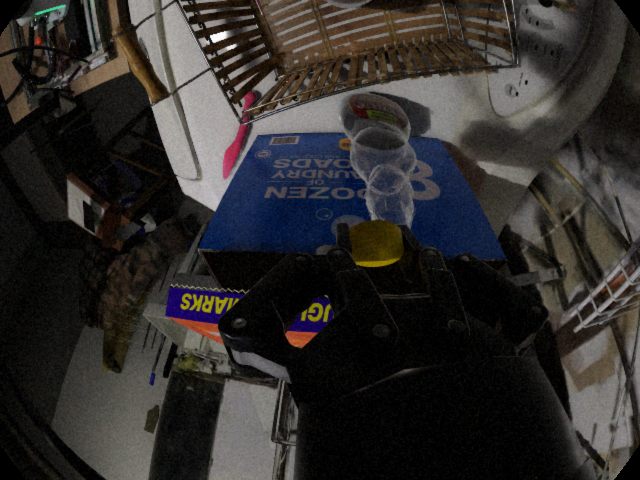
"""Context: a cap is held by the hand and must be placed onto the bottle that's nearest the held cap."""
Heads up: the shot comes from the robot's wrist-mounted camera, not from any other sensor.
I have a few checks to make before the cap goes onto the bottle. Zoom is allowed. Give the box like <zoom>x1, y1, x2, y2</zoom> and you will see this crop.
<zoom>290, 130, 450, 290</zoom>
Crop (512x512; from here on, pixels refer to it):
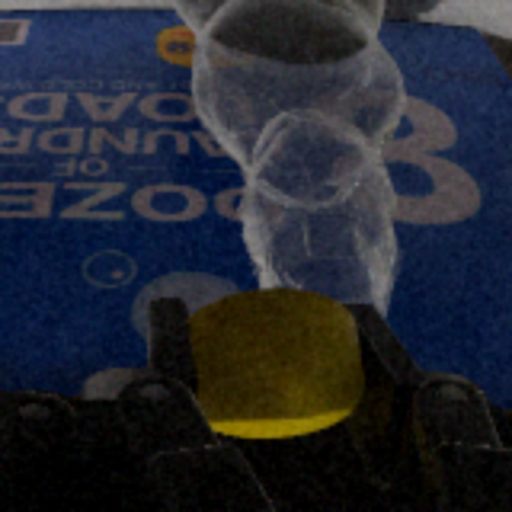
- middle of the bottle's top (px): (328, 303)
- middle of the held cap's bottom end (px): (268, 334)
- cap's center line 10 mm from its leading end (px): (272, 379)
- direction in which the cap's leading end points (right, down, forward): [0.01, -0.87, 0.49]
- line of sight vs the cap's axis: 60°
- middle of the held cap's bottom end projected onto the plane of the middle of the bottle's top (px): (262, 269)
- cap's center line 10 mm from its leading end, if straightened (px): (271, 372)
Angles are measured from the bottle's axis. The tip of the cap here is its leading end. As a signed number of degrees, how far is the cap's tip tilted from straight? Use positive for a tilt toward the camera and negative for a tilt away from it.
+14°
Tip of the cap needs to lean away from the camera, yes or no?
Yes
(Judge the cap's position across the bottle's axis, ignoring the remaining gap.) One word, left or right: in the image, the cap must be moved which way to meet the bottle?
right
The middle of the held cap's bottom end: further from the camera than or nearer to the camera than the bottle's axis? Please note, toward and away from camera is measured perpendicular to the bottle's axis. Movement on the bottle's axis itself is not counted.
nearer
